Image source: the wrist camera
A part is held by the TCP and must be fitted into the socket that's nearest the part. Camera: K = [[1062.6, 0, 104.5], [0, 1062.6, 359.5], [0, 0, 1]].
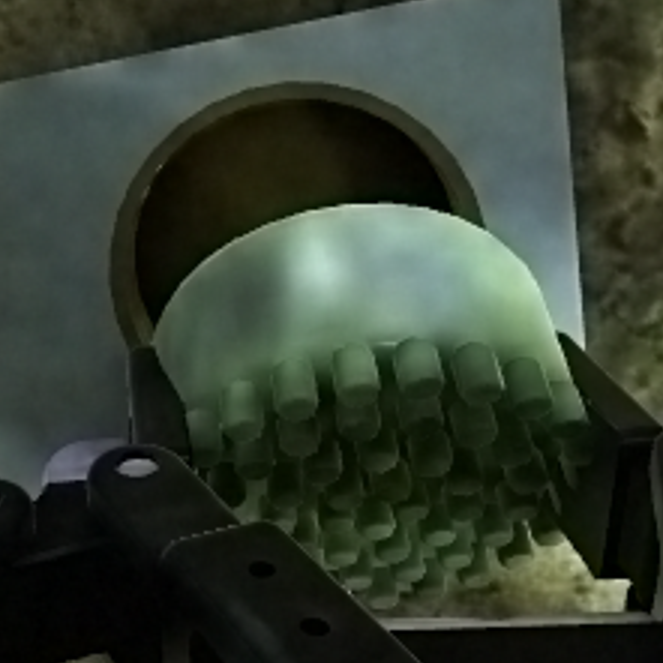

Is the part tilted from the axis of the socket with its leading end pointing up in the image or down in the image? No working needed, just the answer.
up
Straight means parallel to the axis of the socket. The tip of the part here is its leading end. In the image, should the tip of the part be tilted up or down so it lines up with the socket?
down
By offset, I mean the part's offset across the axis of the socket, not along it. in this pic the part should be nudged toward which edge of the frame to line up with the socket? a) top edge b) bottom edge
a
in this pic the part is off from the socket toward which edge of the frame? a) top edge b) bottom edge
b
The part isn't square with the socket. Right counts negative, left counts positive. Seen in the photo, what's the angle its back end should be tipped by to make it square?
8°
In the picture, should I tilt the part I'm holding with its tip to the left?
No
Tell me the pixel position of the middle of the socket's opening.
(293, 274)
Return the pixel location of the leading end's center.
(337, 330)
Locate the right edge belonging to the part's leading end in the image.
(521, 318)
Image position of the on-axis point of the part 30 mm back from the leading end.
(368, 488)
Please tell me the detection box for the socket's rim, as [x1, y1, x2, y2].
[124, 99, 470, 433]
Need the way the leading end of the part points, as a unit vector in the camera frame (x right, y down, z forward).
[-0.01, -0.78, 0.63]
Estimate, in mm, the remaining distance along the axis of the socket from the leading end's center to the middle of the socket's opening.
Hard to tell when looking along the axis: about 19 to 40 mm. A look from the side would settle it.
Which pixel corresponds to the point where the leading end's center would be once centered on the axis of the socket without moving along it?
(296, 303)
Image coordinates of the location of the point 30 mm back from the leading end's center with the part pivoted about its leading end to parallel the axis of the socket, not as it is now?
(350, 388)
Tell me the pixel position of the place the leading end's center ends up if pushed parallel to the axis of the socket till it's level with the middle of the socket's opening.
(329, 297)
